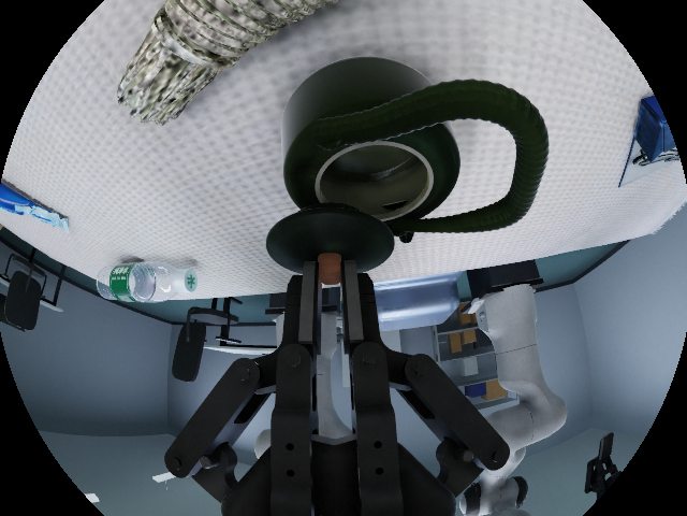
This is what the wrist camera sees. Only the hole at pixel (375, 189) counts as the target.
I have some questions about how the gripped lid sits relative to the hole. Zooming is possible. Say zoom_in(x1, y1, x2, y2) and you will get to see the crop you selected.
zoom_in(160, 70, 510, 420)
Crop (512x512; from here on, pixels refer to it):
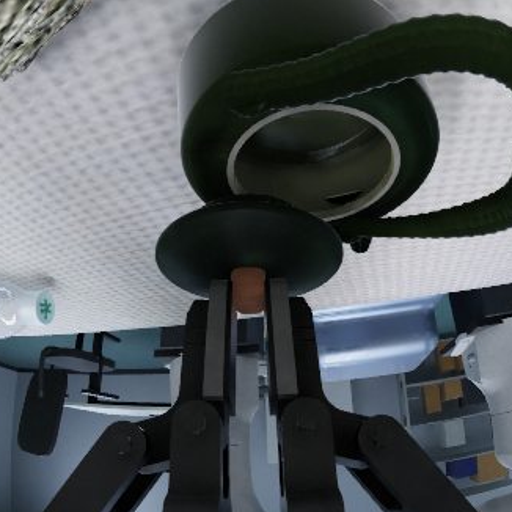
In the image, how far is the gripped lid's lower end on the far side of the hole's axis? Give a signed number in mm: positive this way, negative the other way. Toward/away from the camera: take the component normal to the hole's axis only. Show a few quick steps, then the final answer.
Leading end at (249, 232), hole at (315, 174)
Gap along the axis ≈ 11.0 mm
Pushed straight in, it lands at (248, 207)
Its miss has a component of 28.7 px to the far side
Scale that way ≈ 1.86 px/mm
Offset = 28.7 / 1.86 = 15.4 mm
So: 15.4
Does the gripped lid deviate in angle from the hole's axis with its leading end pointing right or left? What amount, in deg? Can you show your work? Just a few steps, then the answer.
Leading end at (249, 232)
20 mm back along its center line: (249, 285)
If it were straight, that would be at (249, 286)
The difference has a component of 0.2 px left
At about 3.15 px/mm, that's 0.2 / 3.15 = 0.1 mm
Its tail end leans asin(0.1 / 20) = 0° that way
So: 0°
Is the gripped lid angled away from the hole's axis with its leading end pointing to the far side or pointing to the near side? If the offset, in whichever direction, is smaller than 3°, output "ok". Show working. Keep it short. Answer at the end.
If it were straight, the gripped lid would be seen about 57° from end-on
It's seen about 56° from end-on
Its tail end leans 57 - 56 = 1° to the near side, so its leading end points to the far side
So: ok
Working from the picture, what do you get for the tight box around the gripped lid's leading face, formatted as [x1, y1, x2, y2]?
[188, 192, 310, 262]
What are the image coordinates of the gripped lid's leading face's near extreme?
(240, 193)
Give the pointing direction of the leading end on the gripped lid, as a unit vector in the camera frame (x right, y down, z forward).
[-0.03, -0.89, 0.46]
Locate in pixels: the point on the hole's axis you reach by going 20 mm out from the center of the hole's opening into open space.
(322, 225)
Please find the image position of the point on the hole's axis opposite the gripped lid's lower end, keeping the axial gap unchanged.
(318, 200)
